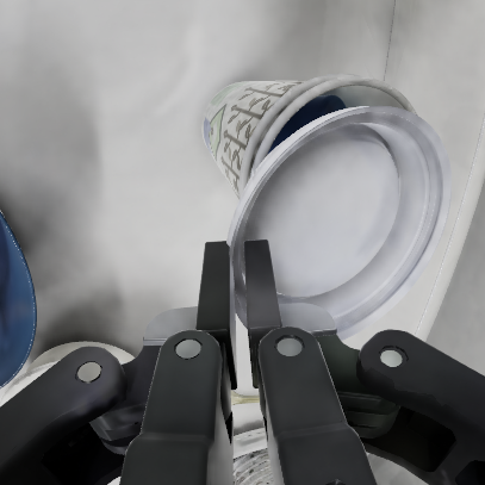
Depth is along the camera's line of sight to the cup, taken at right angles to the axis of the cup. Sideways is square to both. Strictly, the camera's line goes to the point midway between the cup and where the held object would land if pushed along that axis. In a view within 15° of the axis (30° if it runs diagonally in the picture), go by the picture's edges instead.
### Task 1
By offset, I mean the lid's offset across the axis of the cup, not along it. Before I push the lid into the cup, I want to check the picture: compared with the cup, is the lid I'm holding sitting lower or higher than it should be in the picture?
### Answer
lower
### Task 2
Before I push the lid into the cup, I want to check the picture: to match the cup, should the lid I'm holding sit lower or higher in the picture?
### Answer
higher
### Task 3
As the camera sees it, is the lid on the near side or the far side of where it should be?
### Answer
the near side
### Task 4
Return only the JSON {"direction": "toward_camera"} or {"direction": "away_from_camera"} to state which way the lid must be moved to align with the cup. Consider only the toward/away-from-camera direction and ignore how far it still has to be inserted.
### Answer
{"direction": "away_from_camera"}
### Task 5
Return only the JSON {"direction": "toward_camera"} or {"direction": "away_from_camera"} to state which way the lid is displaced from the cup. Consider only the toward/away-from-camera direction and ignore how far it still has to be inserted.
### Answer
{"direction": "toward_camera"}
